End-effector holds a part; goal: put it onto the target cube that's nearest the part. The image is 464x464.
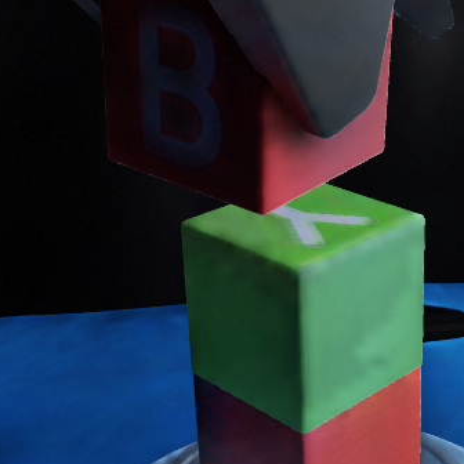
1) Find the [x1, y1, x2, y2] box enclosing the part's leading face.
[105, 108, 385, 219]

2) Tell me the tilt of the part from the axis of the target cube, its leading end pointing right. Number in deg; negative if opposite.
-3

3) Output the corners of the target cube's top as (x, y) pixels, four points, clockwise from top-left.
(178, 220), (305, 175), (427, 214), (300, 270)

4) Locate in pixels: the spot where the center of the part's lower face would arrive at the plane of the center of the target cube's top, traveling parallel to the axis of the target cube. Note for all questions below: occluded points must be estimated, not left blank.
(254, 255)

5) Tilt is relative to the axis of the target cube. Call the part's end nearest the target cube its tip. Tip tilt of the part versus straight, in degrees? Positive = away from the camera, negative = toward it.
+4°

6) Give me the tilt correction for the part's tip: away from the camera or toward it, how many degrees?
Toward the camera, 4°

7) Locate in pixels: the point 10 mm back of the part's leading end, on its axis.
(250, 93)

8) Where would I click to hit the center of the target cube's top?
(303, 217)

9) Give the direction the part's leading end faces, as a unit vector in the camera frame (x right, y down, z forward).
[-0.05, 0.91, 0.40]

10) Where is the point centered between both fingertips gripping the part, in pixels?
(245, 90)

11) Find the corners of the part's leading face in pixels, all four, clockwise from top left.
(105, 161), (238, 108), (385, 152), (263, 219)

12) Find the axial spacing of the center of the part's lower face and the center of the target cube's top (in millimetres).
16.1 mm

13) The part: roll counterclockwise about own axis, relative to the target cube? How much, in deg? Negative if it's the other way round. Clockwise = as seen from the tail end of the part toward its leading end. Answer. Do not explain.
9

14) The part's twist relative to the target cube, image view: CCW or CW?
CCW

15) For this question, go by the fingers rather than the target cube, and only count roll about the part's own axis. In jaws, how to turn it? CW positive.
+8°

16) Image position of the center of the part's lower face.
(249, 156)

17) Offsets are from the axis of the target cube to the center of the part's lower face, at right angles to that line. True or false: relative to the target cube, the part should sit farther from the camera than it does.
True

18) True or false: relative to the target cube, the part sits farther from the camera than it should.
False
